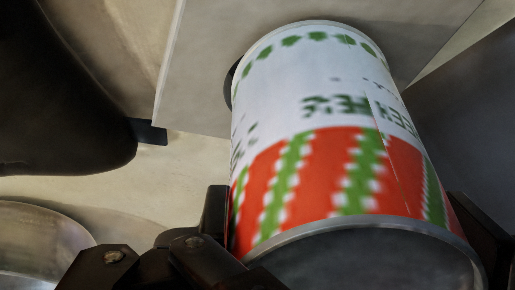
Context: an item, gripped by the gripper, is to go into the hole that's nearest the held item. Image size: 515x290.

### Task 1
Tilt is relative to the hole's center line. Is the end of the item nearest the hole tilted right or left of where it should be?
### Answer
left
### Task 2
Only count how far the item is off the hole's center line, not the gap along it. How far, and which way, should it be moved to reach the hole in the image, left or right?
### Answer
6.7 mm left
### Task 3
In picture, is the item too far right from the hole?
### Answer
Yes
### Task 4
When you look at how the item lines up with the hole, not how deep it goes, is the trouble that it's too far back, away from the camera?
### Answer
No
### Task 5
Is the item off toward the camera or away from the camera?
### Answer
toward the camera
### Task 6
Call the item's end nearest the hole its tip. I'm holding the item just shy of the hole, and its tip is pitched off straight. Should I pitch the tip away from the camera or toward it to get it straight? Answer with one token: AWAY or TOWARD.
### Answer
TOWARD
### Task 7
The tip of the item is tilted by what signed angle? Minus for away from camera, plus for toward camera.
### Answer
-17°
